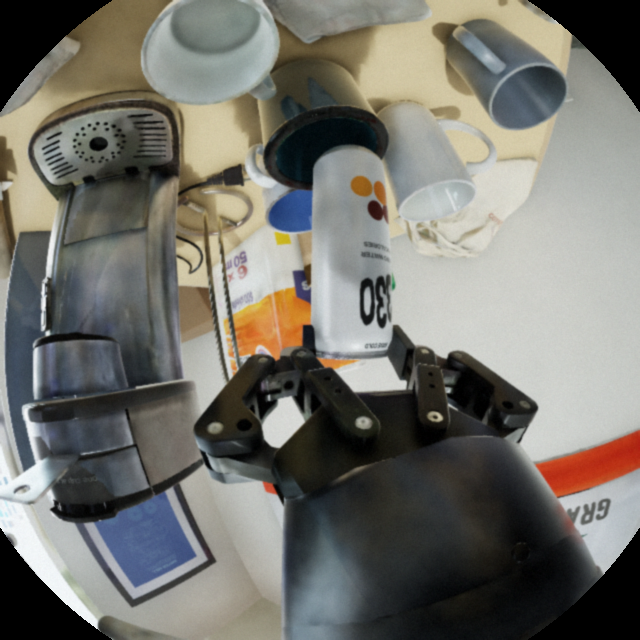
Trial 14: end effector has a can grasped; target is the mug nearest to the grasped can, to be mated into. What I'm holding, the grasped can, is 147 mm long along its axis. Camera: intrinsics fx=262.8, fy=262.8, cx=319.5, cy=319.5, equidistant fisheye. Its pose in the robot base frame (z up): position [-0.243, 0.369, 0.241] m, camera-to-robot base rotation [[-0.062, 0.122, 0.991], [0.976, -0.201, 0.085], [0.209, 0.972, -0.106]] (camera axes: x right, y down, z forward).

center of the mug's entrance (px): [327, 155]
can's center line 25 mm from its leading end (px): [349, 187]
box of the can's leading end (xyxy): [318, 144, 377, 177]
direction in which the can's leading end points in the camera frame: [-0.01, -1.00, 0.06]
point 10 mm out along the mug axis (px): [330, 164]
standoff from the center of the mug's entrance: 12.3 mm
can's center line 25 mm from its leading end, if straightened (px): [356, 186]
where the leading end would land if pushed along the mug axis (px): [344, 151]
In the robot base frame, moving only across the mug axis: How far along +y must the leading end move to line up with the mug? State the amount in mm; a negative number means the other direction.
-13.2
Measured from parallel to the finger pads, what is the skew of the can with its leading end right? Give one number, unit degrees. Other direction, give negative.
-1
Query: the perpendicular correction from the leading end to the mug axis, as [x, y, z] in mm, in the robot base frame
[3.6, -13.2, 0.0]
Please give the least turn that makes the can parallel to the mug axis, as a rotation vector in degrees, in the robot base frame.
[-11, -4, 0]
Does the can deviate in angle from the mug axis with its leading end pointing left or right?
right
